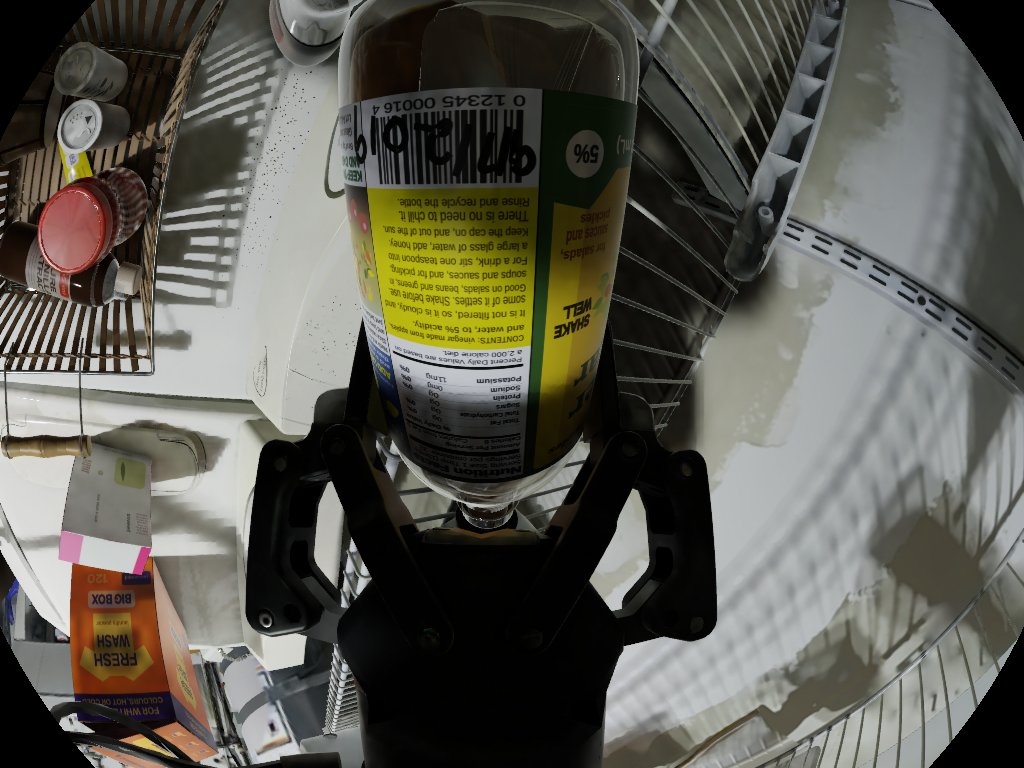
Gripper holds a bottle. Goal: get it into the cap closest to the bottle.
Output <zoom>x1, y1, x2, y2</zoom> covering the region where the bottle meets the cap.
<zoom>400, 340, 640, 580</zoom>
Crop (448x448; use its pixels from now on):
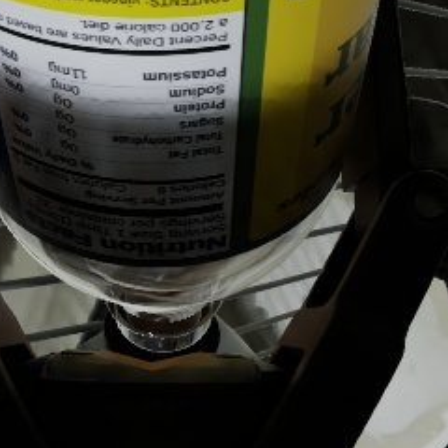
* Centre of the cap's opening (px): x=162, y=328
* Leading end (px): x=163, y=312
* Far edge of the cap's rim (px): x=169, y=289
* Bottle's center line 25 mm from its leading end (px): x=163, y=254
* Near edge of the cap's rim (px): x=154, y=371
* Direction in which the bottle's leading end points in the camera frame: [-0.04, 0.77, 0.63]
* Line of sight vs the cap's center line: 37°
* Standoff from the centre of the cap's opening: 4 mm
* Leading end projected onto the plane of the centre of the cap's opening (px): x=162, y=322
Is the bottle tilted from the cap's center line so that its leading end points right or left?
Right
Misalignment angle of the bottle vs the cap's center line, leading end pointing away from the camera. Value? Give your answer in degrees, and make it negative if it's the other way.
7
